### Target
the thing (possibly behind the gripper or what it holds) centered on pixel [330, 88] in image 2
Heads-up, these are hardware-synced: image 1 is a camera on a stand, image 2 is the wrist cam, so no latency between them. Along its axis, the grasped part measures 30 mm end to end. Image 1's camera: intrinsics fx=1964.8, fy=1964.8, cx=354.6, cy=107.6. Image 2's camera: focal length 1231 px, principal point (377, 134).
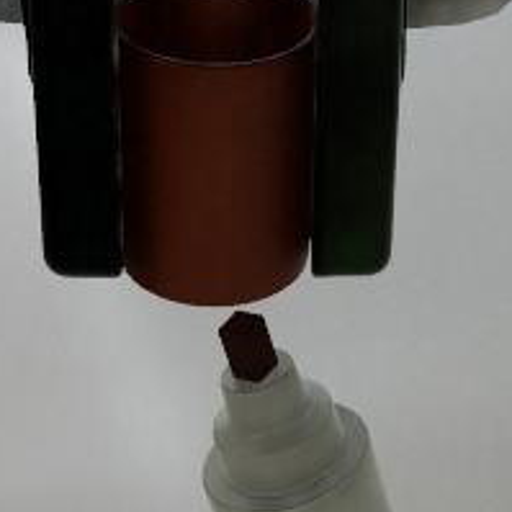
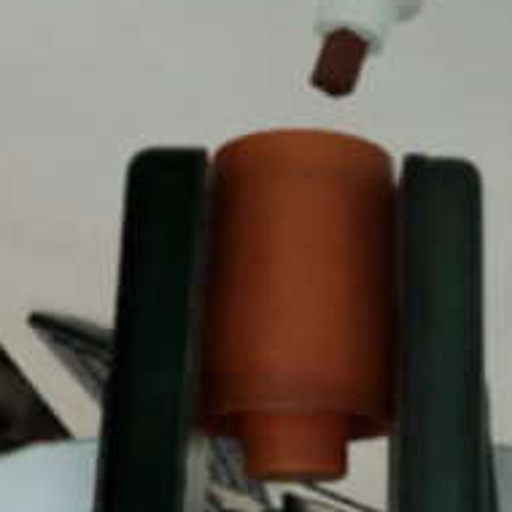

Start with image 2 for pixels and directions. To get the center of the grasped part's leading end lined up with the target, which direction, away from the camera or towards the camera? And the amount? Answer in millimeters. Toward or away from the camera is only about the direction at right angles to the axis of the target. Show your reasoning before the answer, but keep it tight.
Image 2: leading end at (303, 163), target at (330, 88)
Image 1: leading end at (214, 254), target at (239, 321)
Let g be the gap along the axis, d the offset away from image 2's camera, and s the offset to the right in image 2
s ≈ -0.2 mm
In image 2 it looks 7.8 mm out along the axis: 0.91 g + 0.42 d = 7.8
In image 1 it looks 6.9 mm out along the axis: 0.84 g - 0.52 d - 0.17 s = 6.9
Solving: g = 8.4 mm, d = 0.4 mm
So: Towards, 0.4 mm
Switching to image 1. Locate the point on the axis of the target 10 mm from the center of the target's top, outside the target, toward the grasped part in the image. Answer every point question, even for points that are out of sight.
(211, 238)
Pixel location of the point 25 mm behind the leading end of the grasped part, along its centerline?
(216, 23)
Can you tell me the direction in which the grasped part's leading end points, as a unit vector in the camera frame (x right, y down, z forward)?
[-0.04, 0.87, 0.49]
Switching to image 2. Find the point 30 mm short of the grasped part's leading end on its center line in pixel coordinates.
(295, 475)
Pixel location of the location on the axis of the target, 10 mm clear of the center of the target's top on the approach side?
(300, 176)
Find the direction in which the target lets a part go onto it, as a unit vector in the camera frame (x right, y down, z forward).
[0.28, -0.87, 0.40]
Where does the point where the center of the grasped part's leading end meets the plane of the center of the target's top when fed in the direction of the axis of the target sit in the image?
(328, 89)
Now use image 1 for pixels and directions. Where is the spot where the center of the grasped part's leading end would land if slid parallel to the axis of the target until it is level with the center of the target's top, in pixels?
(237, 323)
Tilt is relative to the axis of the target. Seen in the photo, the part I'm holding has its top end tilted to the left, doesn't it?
No
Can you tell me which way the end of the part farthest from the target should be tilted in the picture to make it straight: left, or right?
Left
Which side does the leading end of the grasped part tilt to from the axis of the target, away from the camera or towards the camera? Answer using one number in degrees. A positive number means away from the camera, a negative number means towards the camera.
4
